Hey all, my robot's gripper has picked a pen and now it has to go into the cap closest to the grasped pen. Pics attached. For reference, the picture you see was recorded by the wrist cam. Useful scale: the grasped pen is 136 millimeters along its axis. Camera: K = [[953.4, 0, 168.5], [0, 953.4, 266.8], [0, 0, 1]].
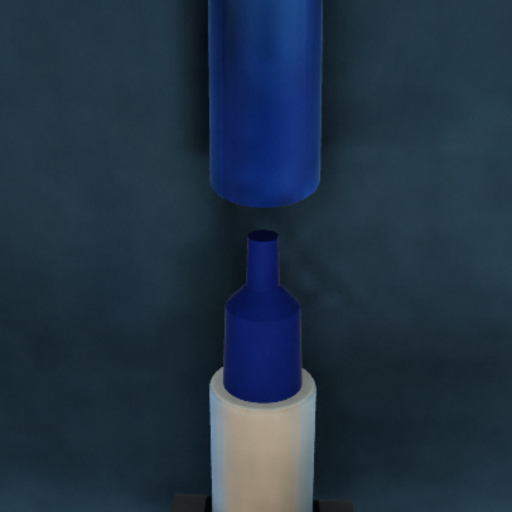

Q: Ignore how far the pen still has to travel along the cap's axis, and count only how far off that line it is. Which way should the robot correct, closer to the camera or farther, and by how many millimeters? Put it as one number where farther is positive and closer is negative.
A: +4.1 mm

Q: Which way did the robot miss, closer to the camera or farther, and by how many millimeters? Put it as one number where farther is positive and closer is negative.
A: -4.1 mm

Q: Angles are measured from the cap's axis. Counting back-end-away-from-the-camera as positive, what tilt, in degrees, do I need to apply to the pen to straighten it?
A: 11 degrees

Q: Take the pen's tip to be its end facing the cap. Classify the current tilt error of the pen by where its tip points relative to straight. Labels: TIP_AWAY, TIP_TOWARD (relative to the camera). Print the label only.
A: TIP_AWAY

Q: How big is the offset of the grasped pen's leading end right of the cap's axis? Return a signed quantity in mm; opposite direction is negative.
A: -0.2

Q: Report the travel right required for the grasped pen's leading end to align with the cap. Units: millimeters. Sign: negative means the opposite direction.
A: 0.2

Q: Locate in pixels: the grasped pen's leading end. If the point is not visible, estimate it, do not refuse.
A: (263, 235)

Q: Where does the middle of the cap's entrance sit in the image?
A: (264, 178)

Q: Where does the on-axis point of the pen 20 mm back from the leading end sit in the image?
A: (262, 369)

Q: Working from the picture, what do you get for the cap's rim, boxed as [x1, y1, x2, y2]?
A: [214, 154, 315, 205]

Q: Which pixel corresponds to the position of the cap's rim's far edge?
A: (264, 153)

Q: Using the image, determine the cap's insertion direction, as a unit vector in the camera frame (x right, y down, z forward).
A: [-0.06, -0.81, -0.58]

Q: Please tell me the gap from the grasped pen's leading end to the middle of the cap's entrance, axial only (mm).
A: 6.1

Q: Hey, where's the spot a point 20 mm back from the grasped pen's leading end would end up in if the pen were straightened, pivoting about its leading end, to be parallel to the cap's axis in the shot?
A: (262, 352)

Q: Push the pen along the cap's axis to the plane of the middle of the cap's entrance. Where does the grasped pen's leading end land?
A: (263, 195)

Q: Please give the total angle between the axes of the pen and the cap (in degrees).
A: 11
